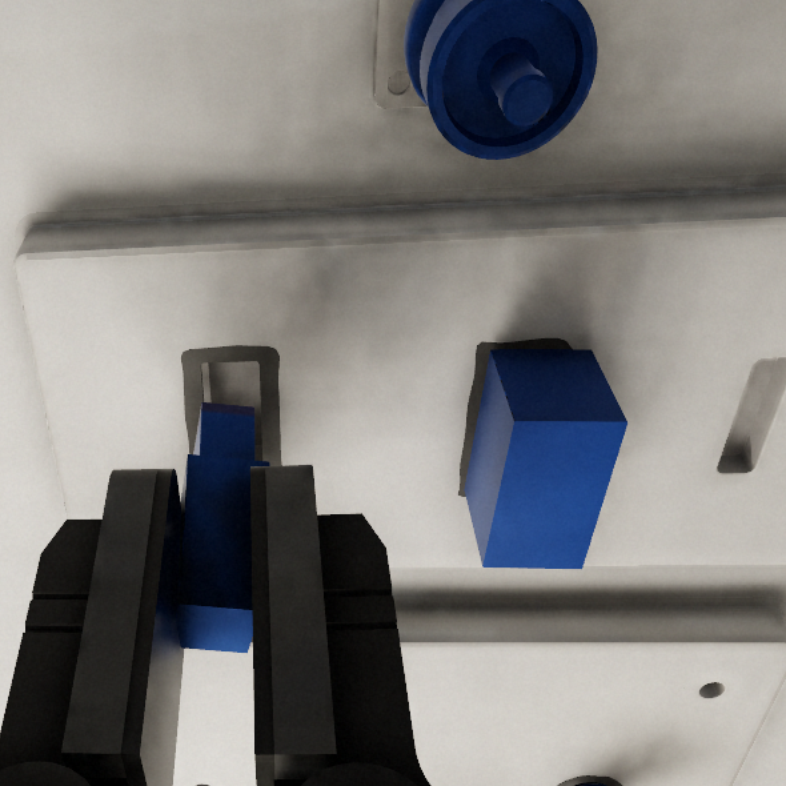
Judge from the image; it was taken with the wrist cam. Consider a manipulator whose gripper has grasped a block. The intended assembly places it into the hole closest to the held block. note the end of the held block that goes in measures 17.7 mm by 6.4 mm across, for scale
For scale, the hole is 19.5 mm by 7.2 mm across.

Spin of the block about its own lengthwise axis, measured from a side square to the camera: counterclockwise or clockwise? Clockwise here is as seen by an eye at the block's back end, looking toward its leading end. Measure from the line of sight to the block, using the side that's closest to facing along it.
Clockwise

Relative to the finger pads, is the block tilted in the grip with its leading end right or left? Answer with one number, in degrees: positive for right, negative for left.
-0.2

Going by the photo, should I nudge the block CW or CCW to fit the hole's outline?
Nudge it 11.0° CCW.

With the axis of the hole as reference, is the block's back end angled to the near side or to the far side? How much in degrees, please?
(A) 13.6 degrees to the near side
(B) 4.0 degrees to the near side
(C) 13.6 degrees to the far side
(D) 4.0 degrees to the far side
C

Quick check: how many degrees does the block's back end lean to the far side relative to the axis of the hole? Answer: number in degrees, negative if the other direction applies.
13.6

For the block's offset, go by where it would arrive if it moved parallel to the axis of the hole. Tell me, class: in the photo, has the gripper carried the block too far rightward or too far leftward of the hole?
It has carried it too far leftward.

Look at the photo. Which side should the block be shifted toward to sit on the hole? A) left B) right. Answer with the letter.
B

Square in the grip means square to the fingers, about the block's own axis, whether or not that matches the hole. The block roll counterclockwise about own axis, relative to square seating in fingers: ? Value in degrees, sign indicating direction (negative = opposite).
-10.7

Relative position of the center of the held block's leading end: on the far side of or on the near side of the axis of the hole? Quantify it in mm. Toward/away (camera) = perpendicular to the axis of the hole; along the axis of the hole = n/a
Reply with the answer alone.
0.4 mm to the far side
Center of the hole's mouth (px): (233, 428)
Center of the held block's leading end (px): (218, 453)
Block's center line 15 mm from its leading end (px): (216, 550)
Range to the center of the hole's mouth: 12.4 cm
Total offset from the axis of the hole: 1.6 mm
